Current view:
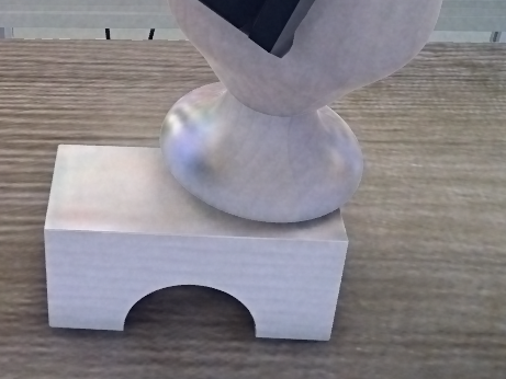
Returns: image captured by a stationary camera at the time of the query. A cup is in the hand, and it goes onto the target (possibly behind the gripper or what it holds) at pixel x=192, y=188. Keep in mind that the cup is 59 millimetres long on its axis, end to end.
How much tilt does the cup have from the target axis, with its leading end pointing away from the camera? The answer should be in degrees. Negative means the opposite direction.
4
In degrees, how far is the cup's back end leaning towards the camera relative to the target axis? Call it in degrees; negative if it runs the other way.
4
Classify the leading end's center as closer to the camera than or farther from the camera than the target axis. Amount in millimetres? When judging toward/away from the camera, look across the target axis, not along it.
Farther, 9.3 mm
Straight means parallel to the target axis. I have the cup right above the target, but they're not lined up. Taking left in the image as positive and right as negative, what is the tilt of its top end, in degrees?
-5°
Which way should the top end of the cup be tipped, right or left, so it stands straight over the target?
It should be tipped left.
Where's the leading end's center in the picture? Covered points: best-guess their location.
(258, 154)
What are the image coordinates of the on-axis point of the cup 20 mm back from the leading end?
(275, 80)
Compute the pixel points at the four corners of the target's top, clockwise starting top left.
(57, 142), (326, 152), (350, 241), (42, 229)
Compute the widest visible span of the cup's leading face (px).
203 px
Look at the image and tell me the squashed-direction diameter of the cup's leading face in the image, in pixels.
125 px
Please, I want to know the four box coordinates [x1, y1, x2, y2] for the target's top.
[42, 142, 350, 241]
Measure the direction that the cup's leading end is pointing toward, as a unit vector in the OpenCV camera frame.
[-0.06, 0.80, 0.60]
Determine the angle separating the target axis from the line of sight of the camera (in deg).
52°
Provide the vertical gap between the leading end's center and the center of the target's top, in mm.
3.9 mm
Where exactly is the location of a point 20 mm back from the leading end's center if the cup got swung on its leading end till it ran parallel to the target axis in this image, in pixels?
(267, 76)
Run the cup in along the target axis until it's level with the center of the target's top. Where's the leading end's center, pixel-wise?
(256, 169)
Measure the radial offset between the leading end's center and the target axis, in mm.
16.2 mm
